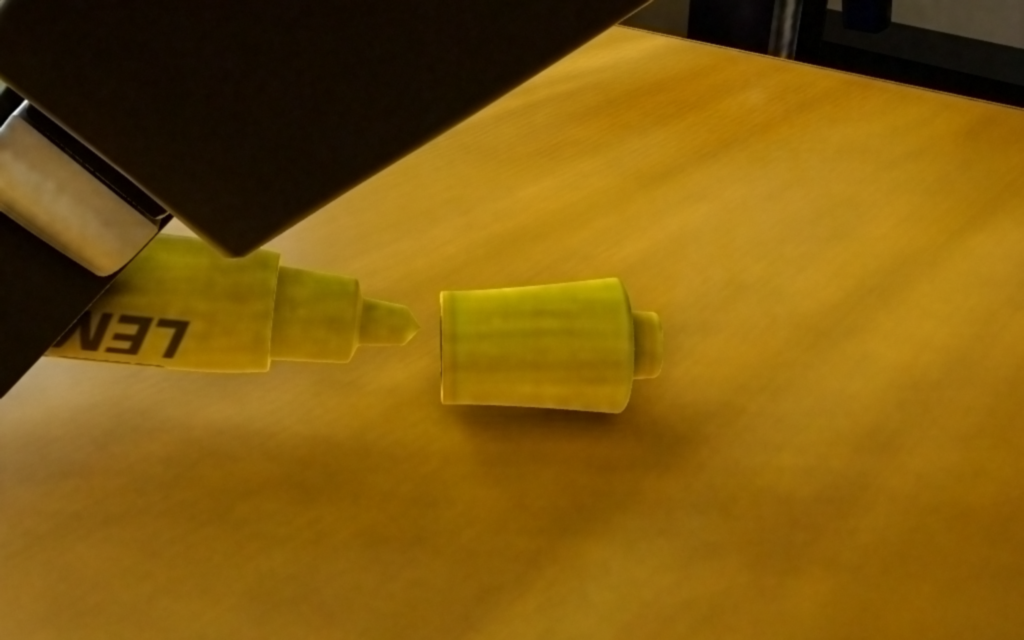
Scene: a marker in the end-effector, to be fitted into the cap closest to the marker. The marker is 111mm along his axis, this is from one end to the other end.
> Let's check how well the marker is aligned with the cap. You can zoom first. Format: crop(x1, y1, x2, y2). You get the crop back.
crop(200, 240, 480, 520)
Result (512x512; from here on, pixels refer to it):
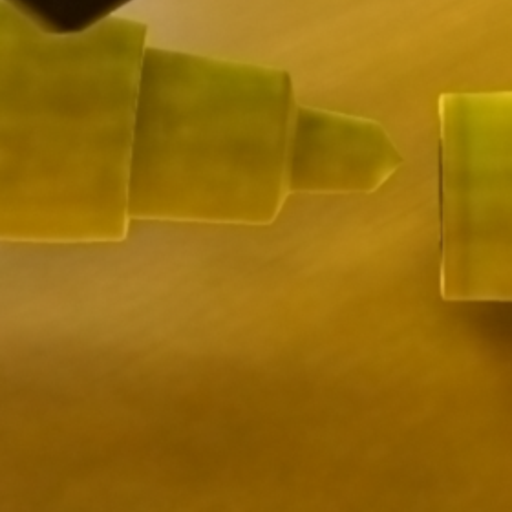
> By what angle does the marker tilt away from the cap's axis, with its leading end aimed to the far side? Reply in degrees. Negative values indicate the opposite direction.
+6
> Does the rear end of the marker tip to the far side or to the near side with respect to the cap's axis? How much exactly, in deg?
near side, 6°
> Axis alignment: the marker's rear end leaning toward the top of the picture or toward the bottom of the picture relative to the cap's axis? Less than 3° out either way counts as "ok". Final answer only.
up
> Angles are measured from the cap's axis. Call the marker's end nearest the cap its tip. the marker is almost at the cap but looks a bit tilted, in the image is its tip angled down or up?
its tip is angled down.
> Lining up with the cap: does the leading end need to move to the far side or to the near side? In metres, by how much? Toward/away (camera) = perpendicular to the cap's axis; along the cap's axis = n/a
Unclear from this view: probably between 0.003 m to the near side and 0.021 m to the far side. I'd look again from closer, or from another side.
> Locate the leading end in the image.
x=403, y=160
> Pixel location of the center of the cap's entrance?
x=441, y=197
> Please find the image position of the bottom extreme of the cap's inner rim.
x=442, y=281
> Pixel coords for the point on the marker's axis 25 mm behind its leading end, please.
x=51, y=122
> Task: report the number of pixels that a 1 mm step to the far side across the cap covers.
0.3
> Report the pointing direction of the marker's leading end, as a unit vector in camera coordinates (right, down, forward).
[0.98, 0.11, 0.18]
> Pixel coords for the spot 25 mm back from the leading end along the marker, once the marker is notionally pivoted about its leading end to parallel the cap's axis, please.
x=54, y=163
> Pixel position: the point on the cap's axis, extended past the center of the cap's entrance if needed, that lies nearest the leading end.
x=403, y=197
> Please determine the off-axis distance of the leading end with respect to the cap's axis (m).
0.004 m
